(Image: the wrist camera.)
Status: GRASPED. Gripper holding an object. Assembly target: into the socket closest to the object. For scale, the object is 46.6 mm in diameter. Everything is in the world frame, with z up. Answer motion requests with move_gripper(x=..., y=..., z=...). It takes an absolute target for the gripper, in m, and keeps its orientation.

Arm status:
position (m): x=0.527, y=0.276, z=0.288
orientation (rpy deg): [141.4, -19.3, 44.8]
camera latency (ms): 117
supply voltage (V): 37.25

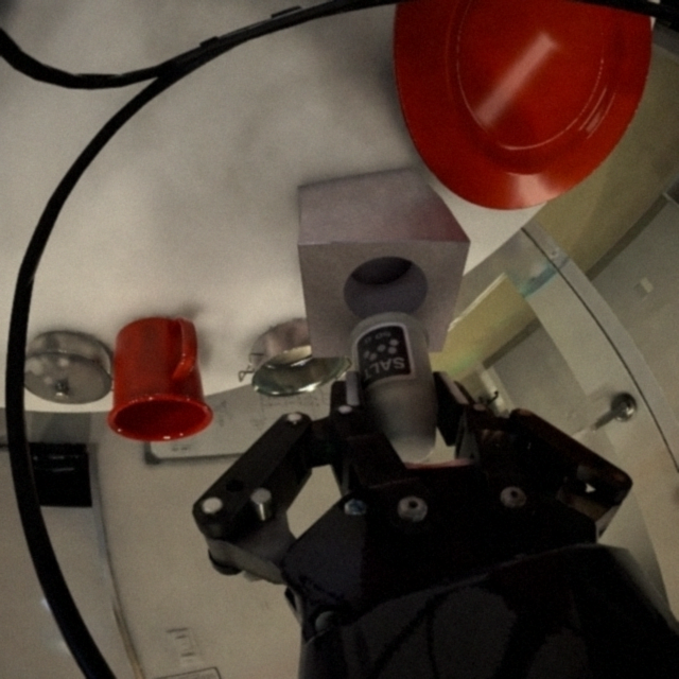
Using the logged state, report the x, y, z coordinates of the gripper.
x=0.527, y=0.276, z=0.288
